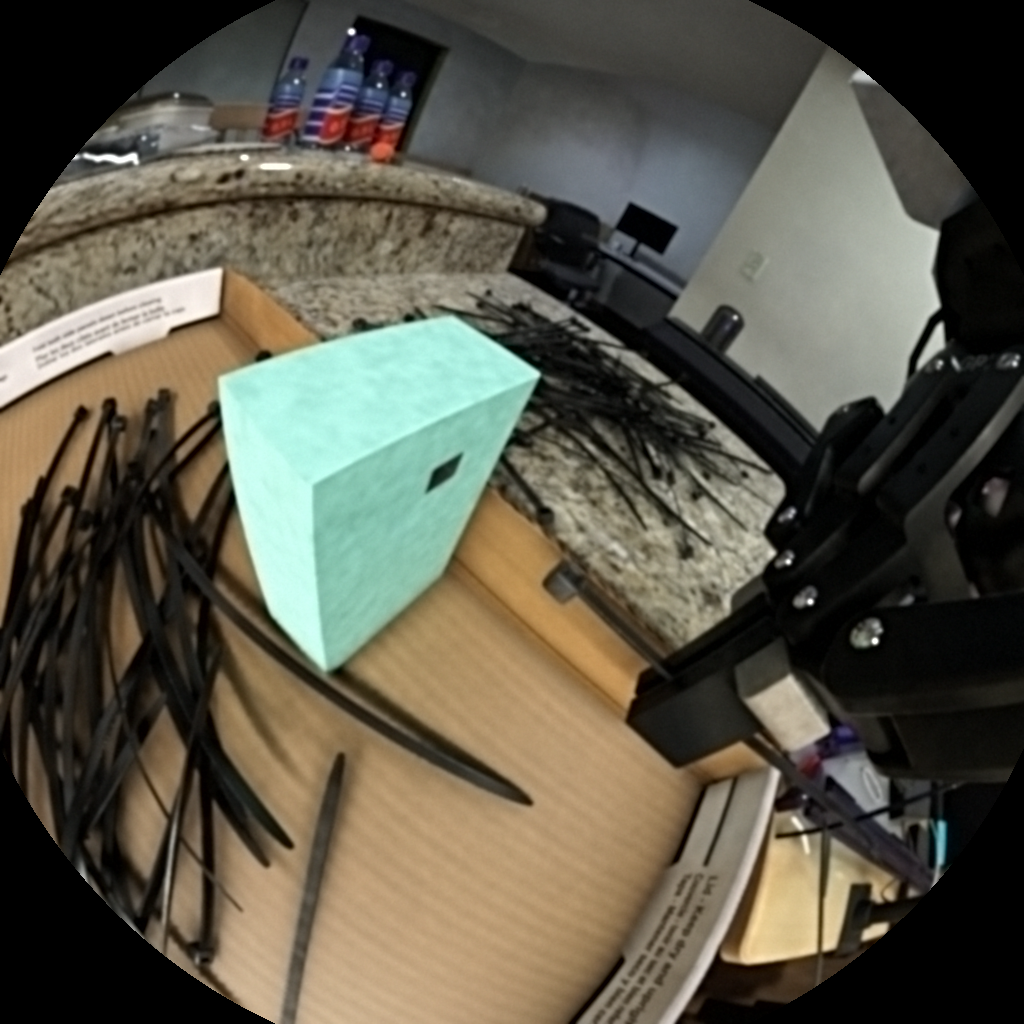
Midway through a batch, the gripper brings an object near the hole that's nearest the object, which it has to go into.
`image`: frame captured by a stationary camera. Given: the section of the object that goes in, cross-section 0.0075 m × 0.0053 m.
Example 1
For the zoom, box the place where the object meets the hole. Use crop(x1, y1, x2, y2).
crop(380, 410, 690, 720)
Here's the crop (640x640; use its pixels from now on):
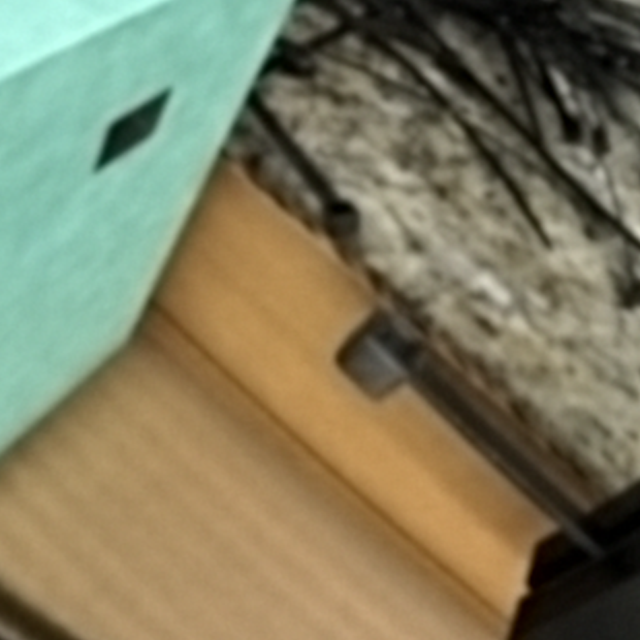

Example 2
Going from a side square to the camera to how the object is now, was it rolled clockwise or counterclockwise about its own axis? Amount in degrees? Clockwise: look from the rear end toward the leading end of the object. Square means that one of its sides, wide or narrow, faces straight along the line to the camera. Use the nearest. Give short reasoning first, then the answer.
Across its leading end, its midline runs from (339, 343) to (370, 313)
Square to the camera, that would run from (337, 347) to (372, 310)
So it's rolled about 32° counterclockwise
So: Counterclockwise, 32°

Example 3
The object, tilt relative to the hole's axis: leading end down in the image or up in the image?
Up

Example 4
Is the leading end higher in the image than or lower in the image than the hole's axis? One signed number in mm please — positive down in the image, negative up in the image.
1.0

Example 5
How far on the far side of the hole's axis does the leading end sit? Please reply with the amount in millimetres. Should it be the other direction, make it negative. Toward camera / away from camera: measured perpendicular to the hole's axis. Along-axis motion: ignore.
3.4

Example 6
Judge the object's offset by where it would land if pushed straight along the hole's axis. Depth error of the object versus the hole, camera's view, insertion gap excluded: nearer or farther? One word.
farther

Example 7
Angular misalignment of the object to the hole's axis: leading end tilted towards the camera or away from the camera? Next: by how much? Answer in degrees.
Towards, 2°

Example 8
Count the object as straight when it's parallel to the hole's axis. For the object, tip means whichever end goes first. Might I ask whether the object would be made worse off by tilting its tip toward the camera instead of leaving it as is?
Yes

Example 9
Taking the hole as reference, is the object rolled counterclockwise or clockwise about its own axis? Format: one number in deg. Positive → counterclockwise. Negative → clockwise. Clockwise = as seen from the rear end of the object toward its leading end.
-16

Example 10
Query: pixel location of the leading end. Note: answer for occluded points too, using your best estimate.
(354, 328)

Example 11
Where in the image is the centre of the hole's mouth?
(133, 129)

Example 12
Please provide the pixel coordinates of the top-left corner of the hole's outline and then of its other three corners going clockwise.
(110, 123), (172, 87), (152, 134), (94, 173)

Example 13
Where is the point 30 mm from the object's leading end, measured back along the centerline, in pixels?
(562, 518)

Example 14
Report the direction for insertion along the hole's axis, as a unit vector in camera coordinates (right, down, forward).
[-0.76, -0.63, 0.15]

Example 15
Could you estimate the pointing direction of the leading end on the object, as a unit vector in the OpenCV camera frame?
[-0.73, -0.67, 0.11]

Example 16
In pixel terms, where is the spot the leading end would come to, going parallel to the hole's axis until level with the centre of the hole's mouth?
(135, 144)
